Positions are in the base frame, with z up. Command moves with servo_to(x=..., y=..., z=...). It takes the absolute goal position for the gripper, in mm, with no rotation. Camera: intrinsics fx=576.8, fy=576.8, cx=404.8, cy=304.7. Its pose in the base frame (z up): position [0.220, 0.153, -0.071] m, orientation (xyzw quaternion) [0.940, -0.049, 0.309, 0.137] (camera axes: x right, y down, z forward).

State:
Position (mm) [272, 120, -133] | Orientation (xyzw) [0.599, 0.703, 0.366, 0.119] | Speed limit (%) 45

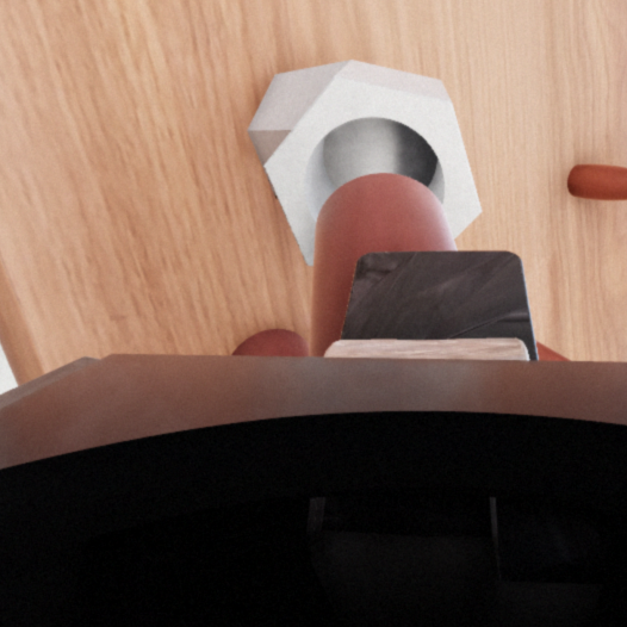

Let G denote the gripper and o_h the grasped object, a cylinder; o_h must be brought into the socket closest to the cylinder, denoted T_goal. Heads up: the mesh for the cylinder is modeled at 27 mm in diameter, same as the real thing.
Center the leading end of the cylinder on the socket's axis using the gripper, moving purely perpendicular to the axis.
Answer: servo_to(x=270, y=123, z=-134)
